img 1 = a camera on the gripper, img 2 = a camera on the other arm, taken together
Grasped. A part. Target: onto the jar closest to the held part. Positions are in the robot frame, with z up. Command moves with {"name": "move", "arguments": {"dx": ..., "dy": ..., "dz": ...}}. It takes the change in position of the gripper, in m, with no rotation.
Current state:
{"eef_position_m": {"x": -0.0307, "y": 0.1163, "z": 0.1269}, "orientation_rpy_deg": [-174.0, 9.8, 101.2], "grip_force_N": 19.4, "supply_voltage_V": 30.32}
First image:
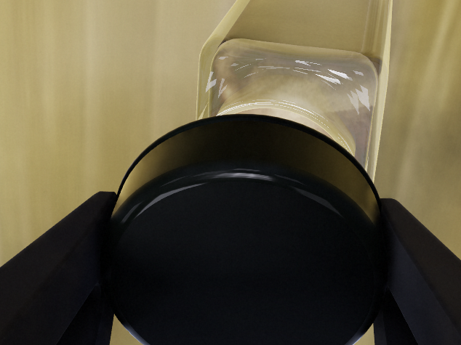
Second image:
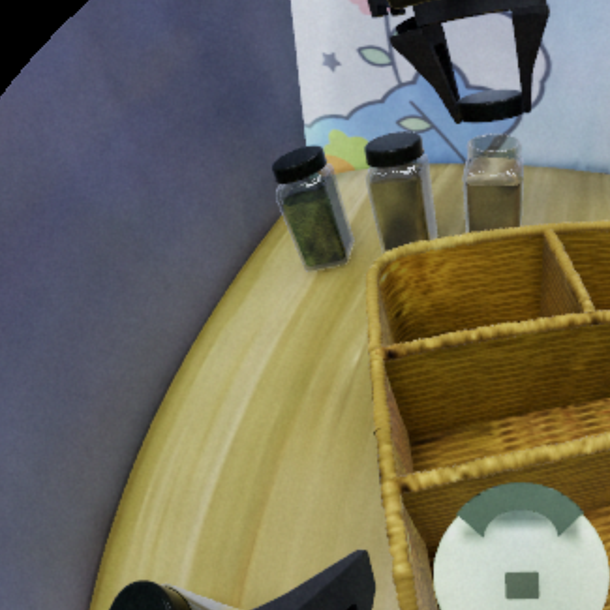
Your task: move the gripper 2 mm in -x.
{"name": "move", "arguments": {"dx": -0.0020, "dy": 0.0000, "dz": 0.0000}}
